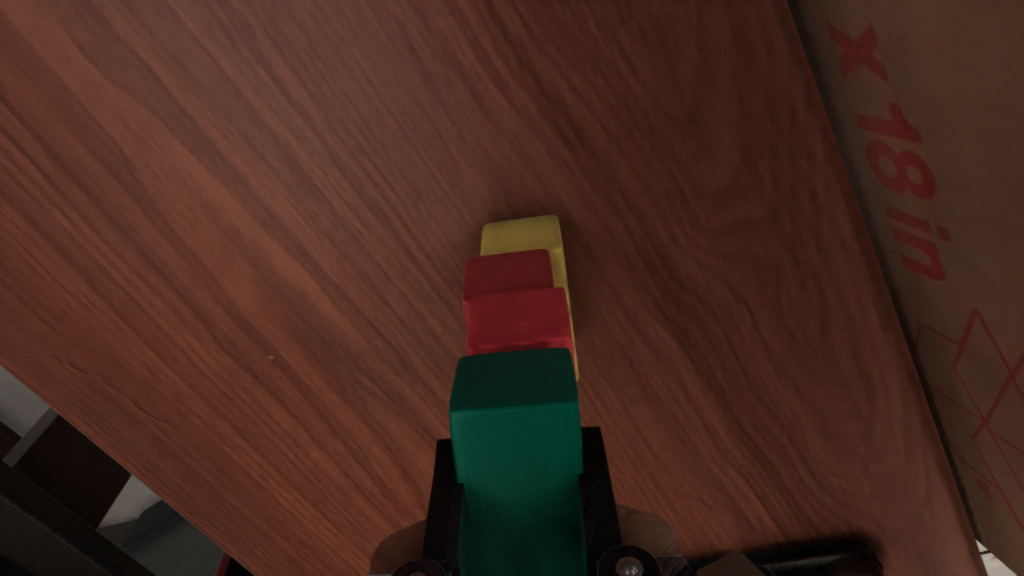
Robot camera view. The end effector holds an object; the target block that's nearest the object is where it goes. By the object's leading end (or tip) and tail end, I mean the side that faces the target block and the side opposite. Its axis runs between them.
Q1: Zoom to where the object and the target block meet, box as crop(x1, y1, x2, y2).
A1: crop(330, 166, 740, 576)
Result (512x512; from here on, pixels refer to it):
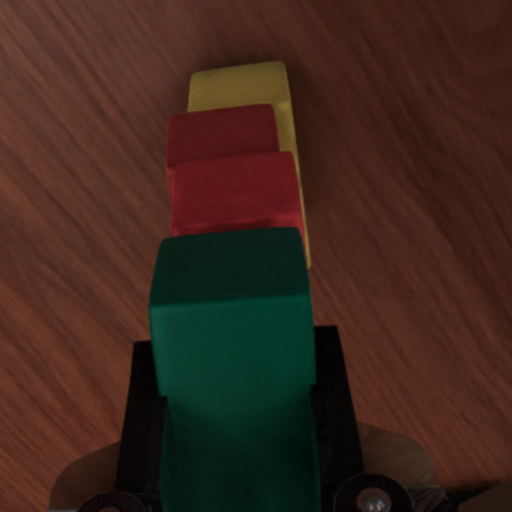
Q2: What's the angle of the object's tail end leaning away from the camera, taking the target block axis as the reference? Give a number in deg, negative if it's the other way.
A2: -10
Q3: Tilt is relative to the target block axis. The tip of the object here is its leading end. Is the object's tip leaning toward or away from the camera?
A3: It's leaning away from the camera.
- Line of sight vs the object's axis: 33°
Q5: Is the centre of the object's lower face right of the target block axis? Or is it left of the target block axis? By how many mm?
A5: Left, 2 mm
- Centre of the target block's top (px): (248, 328)
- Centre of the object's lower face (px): (241, 353)
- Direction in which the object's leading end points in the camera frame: [0.00, -0.34, 0.94]
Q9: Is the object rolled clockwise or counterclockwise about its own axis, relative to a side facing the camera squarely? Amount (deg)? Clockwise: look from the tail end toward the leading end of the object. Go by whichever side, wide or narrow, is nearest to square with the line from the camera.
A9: Counterclockwise, 3°
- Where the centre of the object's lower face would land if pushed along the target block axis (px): (240, 322)
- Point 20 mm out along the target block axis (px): (251, 394)
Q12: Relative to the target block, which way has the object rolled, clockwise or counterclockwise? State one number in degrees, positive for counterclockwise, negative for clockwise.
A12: -1
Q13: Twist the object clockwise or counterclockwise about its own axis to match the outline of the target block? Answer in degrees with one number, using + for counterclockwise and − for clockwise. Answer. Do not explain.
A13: 1
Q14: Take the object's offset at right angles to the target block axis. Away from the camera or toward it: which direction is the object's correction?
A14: Away from the camera.
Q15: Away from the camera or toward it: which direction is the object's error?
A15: Toward the camera.
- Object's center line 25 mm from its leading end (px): (243, 428)
